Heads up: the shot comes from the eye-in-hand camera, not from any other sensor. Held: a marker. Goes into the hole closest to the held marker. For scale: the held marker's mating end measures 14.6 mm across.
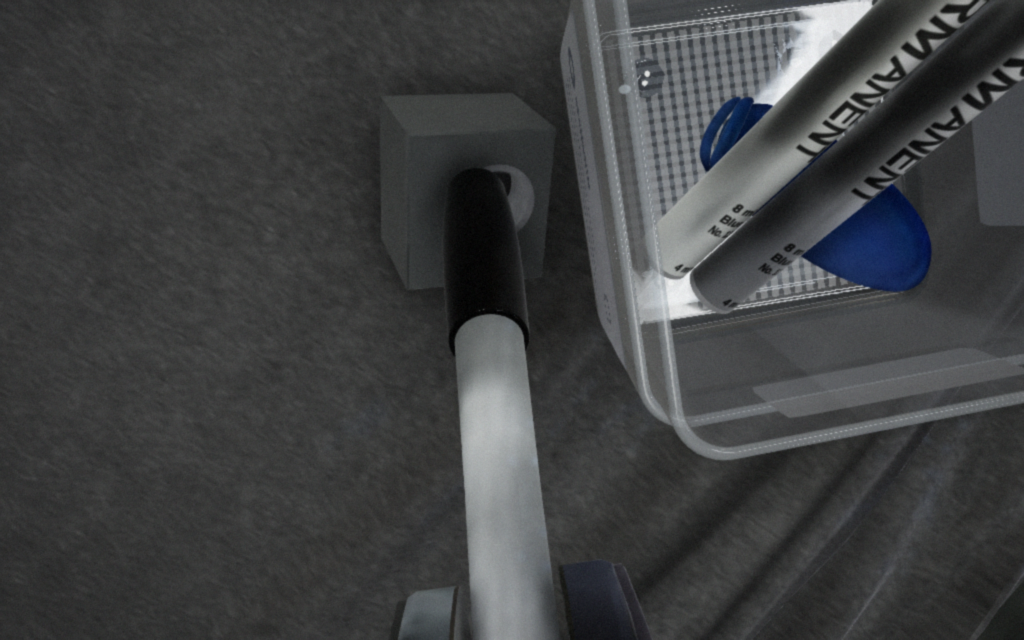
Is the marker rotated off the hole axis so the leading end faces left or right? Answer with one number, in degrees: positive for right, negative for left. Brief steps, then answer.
Leading end at x=475, y=191
50 mm back along its center line: x=488, y=334
If it were straight, that would be at x=560, y=296
The difference has a component of 68.4 px left
At about 5.47 px/mm, that's 68.4 / 5.47 = 12.5 mm
Its back end leans asin(12.5 / 50) = 14° that way, so its leading end points right
Answer: 14
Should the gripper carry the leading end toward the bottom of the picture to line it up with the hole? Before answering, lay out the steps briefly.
Leading end at x=475, y=191, hole at x=495, y=204
Gap along the axis ≈ 3.3 mm
Pushed straight in, it lands at x=471, y=186
Its miss has a component of 21.3 px toward the top of the picture
Scale that way ≈ 4.1 px/mm
Offset = 21.3 / 4.1 = 5.2 mm
Answer: Yes
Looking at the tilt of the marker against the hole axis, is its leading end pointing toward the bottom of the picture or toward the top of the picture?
Up
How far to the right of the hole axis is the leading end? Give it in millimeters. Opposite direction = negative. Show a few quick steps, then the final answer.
Leading end at x=475, y=191, hole at x=495, y=204
Gap along the axis ≈ 3.3 mm
Pushed straight in, it lands at x=471, y=186
Its miss has a component of 24.0 px left
Scale that way ≈ 4.23 px/mm
Offset = 24.0 / 4.23 = 5.7 mm
Answer: -5.7
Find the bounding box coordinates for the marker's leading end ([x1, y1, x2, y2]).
[446, 165, 504, 216]
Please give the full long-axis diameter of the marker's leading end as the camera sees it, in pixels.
59 px
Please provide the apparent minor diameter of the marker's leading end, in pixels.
51 px
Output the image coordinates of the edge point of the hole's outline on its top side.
x=495, y=171
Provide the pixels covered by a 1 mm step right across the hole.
4.2
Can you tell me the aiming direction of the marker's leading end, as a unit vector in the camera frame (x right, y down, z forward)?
[-0.08, -0.62, 0.78]
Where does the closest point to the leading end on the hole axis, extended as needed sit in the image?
x=500, y=209
